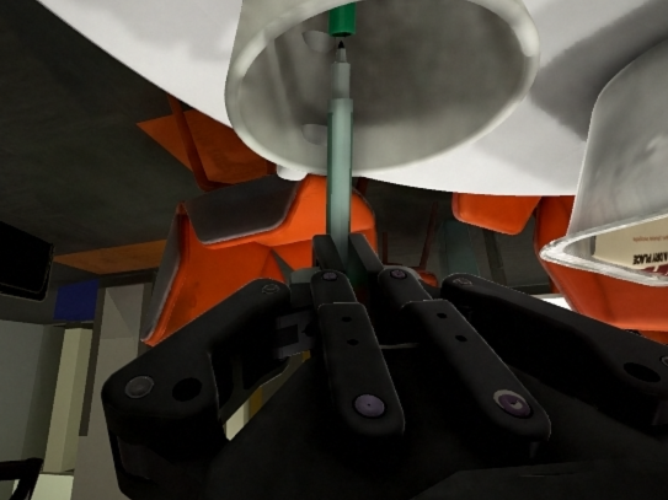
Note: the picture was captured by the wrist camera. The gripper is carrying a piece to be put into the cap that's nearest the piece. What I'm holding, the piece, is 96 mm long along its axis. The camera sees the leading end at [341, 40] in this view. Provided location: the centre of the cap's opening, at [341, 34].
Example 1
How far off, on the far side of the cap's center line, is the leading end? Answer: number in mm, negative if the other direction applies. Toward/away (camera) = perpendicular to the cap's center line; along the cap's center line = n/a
-1.7
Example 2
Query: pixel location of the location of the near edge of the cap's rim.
[341, 32]
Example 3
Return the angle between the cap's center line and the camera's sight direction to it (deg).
77°
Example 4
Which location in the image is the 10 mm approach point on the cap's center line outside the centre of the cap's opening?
[340, 62]
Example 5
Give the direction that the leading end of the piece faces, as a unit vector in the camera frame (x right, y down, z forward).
[-0.01, -0.98, -0.20]
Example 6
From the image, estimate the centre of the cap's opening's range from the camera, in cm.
17.3 cm
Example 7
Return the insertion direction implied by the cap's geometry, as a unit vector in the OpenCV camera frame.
[-0.01, -0.98, -0.20]
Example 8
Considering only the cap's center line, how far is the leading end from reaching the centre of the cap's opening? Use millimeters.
2.6 mm
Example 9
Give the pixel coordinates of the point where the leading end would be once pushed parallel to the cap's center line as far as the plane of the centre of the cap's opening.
[341, 33]
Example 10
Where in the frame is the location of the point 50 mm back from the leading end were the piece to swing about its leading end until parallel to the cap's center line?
[338, 173]
